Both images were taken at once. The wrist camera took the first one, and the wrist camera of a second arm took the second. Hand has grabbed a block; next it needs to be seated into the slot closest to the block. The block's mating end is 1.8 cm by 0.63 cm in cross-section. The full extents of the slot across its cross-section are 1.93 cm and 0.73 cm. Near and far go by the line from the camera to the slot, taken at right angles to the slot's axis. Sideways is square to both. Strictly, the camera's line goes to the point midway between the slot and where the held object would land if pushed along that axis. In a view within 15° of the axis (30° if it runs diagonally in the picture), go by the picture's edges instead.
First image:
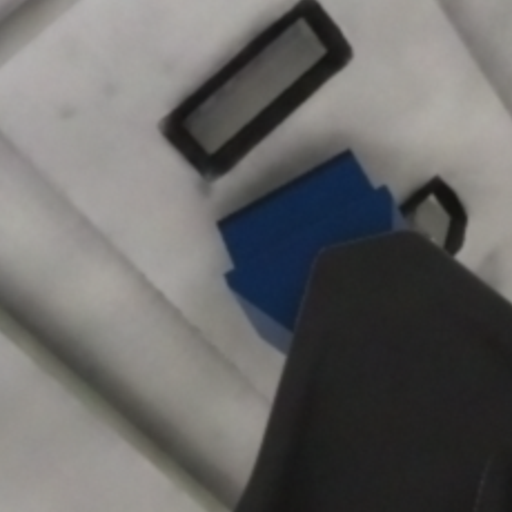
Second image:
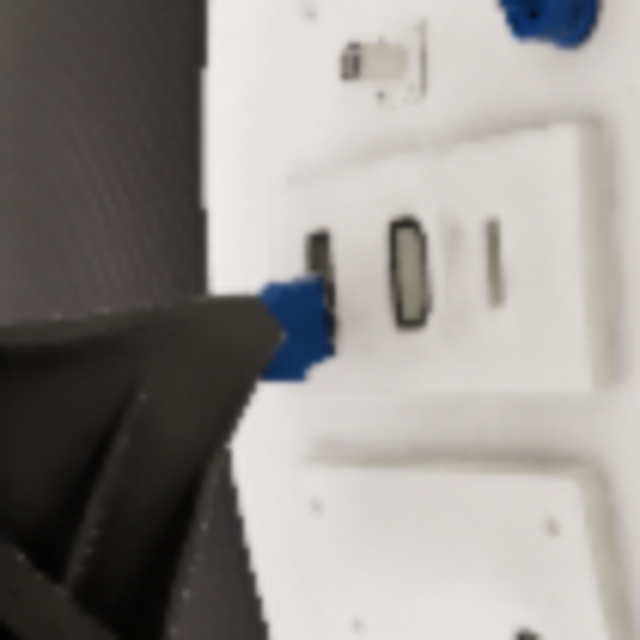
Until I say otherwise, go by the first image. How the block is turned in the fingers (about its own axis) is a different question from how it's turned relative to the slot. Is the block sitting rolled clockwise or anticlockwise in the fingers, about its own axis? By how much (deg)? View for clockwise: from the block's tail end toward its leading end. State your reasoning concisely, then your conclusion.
Across its leading end, its midline runs from [226, 239] to [359, 165]
Square in the fingers, that would run from [231, 246] to [354, 158]
So it's rolled about 8° clockwise
So: Clockwise, 8 degrees
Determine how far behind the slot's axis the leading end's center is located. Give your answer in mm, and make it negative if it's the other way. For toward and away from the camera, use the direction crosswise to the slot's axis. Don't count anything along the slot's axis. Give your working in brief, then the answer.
The first image: leading end at [293, 202], slot at [257, 87]
The second image: leading end at [322, 313], slot at [320, 285]
Let g be the gap along the axis, d the offset away from the first image's camera, and s the offset to the right in the first image
s ≈ -6.5 mm
In the first image it looks 12.5 mm out along the axis: 0.59 g + 0.81 d + 0.03 s = 12.5
In the second image it looks 0.2 mm out along the axis: 0.83 g - 0.56 d + 0.03 s = 0.2
Solving: g = 7.4 mm, d = 10.3 mm
So: +10.3
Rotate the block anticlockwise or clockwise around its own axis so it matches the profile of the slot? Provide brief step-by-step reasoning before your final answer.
Across its leading end, its midline runs from [226, 239] to [359, 165]
Matched to the slot, that would run from [231, 246] to [354, 159]
So it's rolled about 8° clockwise
So: Anticlockwise
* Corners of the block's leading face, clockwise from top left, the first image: [215, 222], [349, 147], [368, 183], [236, 256]
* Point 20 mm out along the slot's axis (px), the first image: [336, 164]
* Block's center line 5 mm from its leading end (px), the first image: [305, 228]
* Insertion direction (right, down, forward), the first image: [-0.46, -0.34, 0.82]
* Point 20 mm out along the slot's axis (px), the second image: [255, 297]
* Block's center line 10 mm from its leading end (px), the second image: [290, 329]
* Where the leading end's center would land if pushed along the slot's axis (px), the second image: [346, 308]
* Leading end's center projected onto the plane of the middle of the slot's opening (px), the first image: [266, 173]
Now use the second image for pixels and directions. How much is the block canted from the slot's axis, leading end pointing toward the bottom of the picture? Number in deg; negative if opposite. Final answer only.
-10
